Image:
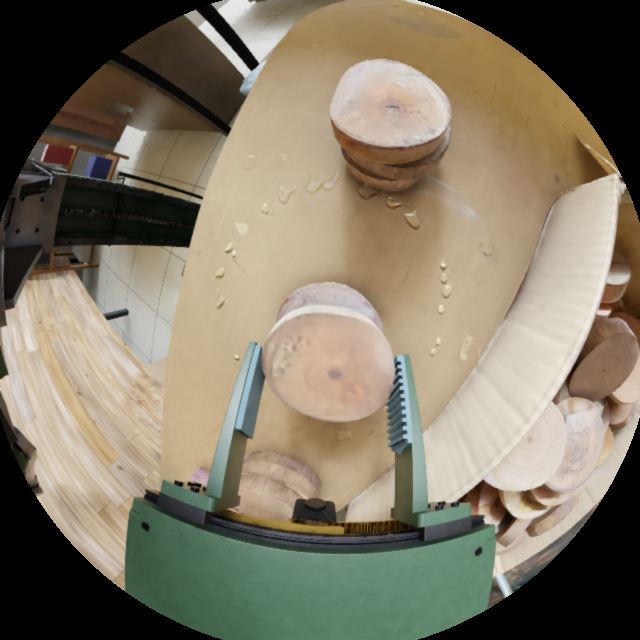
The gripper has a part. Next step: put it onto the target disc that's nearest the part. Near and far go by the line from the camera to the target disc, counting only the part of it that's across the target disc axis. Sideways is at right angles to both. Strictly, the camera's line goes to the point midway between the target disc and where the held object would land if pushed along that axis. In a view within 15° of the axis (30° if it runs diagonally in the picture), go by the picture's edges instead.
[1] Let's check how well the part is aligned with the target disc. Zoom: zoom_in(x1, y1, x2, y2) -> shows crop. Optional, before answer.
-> zoom_in(240, 230, 440, 430)
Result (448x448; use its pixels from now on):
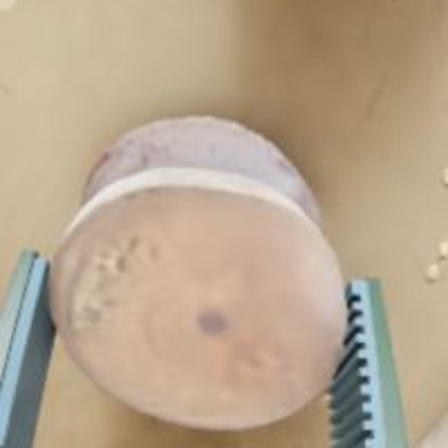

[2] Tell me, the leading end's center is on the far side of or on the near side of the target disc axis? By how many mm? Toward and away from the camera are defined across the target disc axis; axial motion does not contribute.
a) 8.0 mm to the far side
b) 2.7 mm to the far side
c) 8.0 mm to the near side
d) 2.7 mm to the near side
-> a

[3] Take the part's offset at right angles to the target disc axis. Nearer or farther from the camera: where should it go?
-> nearer
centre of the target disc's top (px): (195,240)
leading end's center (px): (196,291)
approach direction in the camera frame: [0.23, -0.20, 0.95]
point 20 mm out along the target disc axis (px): (179,262)
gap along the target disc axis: 11.8 mm
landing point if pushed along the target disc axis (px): (204,276)
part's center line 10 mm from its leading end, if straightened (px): (188,306)
